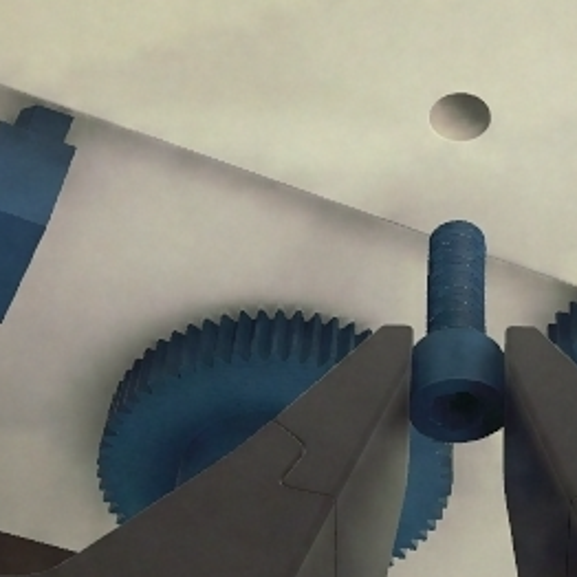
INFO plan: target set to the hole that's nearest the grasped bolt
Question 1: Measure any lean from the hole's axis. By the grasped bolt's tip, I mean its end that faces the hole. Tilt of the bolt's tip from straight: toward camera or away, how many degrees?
Toward, 4°
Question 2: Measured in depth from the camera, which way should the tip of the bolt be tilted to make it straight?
Away from the camera
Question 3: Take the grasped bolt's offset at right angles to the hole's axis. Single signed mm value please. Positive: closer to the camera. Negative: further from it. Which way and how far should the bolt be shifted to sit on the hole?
5.5
